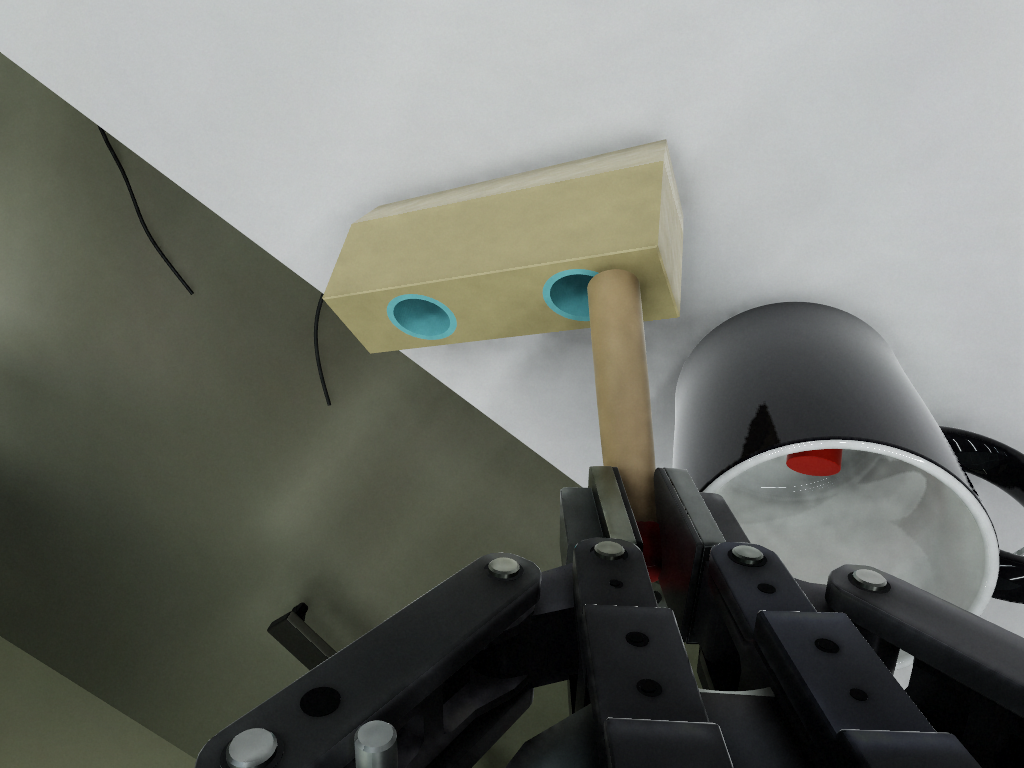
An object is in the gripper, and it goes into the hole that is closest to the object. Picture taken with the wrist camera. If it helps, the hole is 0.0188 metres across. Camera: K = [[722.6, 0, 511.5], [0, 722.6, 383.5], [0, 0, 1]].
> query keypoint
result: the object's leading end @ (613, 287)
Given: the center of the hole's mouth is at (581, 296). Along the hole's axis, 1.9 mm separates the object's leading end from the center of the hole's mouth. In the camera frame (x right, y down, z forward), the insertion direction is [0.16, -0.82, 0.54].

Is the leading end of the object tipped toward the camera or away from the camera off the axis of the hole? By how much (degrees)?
Away, 1°

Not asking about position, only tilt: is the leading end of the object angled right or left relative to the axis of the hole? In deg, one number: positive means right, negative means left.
-8

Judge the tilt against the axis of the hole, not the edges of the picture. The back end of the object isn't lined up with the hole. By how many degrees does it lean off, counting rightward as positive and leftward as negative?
+8°

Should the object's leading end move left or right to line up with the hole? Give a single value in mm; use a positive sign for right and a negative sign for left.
-8.8

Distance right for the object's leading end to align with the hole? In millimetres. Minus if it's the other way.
-8.8

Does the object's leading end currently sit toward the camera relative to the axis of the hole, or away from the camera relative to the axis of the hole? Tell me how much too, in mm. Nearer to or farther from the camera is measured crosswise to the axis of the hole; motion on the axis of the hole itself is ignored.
Toward, 7.5 mm

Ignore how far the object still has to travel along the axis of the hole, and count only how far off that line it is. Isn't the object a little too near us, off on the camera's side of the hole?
Yes

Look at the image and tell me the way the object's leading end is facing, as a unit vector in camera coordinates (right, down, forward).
[0.01, -0.82, 0.57]

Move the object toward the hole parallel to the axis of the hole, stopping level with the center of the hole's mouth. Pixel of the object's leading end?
(613, 282)
